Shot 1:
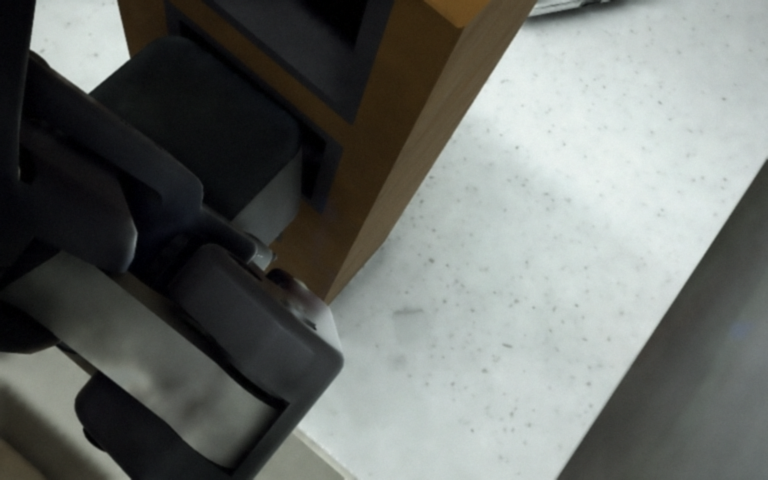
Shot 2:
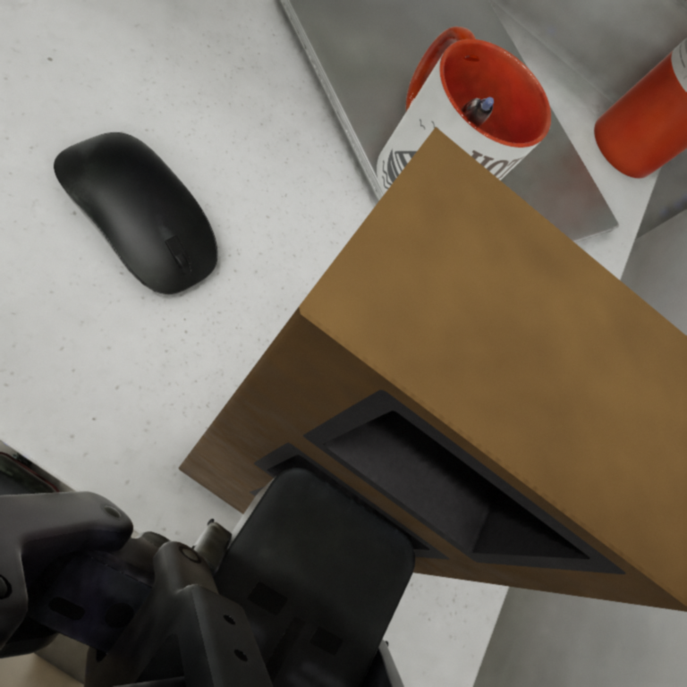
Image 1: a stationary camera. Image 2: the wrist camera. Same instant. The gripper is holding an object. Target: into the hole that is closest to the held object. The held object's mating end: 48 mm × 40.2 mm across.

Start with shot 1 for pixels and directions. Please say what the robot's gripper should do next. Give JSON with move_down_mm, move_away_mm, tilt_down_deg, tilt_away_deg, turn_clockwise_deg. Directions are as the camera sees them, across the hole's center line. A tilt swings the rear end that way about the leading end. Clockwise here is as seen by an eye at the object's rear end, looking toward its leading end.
{"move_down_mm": 0.2, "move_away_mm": 0.4, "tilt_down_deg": 0, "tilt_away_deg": 0, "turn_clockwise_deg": 5}
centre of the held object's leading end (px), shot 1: [248, 117]
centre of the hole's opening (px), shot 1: [250, 117]
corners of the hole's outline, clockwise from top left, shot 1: [178, 17], [327, 142], [310, 200], [187, 96]
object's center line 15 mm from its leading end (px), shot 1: [209, 154]
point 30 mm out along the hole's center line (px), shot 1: [172, 191]
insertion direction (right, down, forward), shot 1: [0.62, -0.70, 0.35]
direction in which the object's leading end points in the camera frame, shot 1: [0.62, -0.70, 0.36]
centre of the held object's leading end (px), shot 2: [340, 508]
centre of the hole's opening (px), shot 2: [341, 506]
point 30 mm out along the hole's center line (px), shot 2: [291, 595]
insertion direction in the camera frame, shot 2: [0.49, -0.73, 0.47]
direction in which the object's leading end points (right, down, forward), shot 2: [0.50, -0.73, 0.47]
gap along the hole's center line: 0.8 mm
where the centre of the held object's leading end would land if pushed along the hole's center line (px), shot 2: [341, 505]
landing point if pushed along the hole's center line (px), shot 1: [250, 116]
